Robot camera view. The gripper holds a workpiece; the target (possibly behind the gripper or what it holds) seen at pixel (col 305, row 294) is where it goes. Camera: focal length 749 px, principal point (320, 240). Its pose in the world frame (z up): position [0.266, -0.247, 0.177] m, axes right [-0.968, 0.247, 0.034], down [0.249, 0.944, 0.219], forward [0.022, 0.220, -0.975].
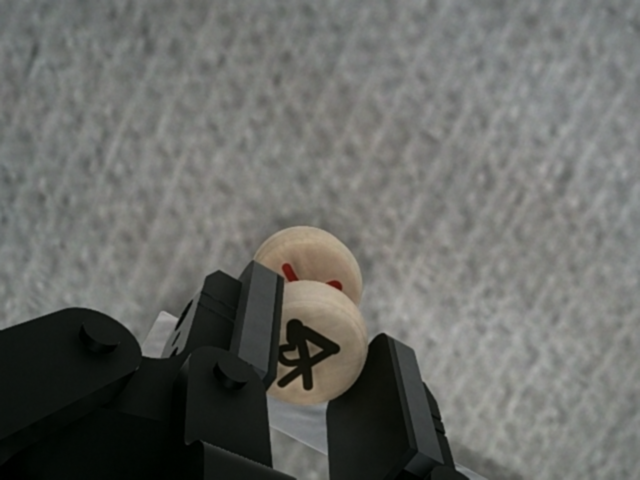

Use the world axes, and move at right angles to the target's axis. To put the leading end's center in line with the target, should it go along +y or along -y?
-y
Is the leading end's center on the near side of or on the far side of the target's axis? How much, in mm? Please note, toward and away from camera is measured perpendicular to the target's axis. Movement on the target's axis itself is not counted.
5.4 mm to the far side
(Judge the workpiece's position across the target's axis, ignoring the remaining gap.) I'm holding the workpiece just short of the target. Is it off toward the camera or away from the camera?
It's off away from the camera.
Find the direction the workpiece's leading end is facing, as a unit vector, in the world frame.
[-0.06, -0.18, -0.98]
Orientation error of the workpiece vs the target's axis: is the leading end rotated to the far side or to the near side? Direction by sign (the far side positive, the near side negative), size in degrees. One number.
-11
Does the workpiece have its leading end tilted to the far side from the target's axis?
No
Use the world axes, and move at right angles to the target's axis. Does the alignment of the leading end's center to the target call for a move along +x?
No
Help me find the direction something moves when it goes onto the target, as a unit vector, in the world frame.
[0.00, 0.00, -1.00]
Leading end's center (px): (304, 328)
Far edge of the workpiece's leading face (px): (307, 376)
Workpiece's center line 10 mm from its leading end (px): (305, 354)
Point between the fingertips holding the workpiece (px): (306, 357)
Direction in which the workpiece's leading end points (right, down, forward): [-0.02, -0.40, 0.92]
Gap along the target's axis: 6.8 mm
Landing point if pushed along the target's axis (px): (304, 318)
